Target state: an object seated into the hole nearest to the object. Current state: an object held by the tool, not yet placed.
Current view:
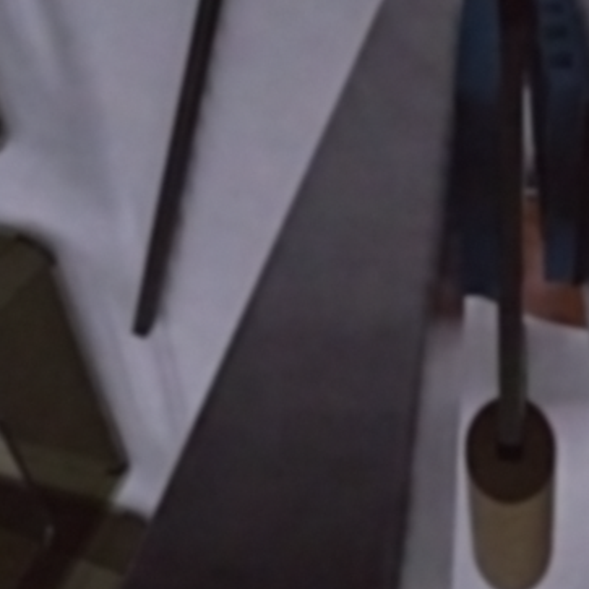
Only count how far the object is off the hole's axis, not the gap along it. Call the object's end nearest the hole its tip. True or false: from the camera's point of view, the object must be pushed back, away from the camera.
False
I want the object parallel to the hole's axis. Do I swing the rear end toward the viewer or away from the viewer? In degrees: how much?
away, 1.0 degrees
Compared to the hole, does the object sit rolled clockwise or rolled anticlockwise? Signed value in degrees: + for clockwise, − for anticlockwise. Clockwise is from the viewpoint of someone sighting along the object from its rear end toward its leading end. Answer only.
2.3
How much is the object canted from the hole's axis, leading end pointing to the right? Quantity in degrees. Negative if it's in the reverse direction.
-0.6
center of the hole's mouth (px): (510, 445)
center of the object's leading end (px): (511, 431)
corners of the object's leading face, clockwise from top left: (501, 416), (523, 420), (521, 446), (498, 443)
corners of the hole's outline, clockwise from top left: (498, 428), (524, 431), (522, 463), (495, 460)
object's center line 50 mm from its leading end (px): (510, 299)
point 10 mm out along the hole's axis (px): (509, 422)
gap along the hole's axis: 1.7 mm
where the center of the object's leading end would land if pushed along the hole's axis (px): (511, 435)
